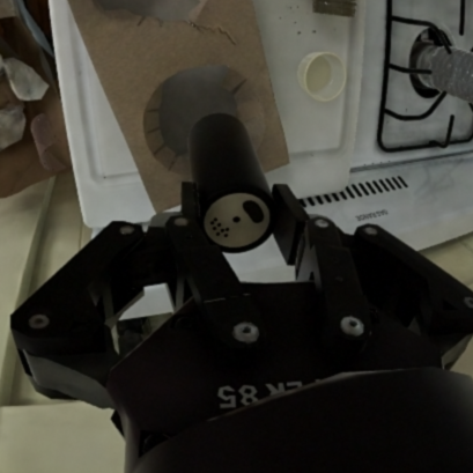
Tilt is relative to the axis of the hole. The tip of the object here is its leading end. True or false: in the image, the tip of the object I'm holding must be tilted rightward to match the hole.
False
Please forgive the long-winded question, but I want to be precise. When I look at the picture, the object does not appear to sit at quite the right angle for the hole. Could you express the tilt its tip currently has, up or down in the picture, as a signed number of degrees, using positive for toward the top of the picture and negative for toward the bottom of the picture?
+2.8°
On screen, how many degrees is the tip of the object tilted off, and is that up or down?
2.8°, up
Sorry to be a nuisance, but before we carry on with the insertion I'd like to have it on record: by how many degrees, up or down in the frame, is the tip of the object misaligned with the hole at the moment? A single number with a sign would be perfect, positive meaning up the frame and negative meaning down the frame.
+2.8°
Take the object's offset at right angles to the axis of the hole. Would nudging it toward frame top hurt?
No
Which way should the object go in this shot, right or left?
It should go left.
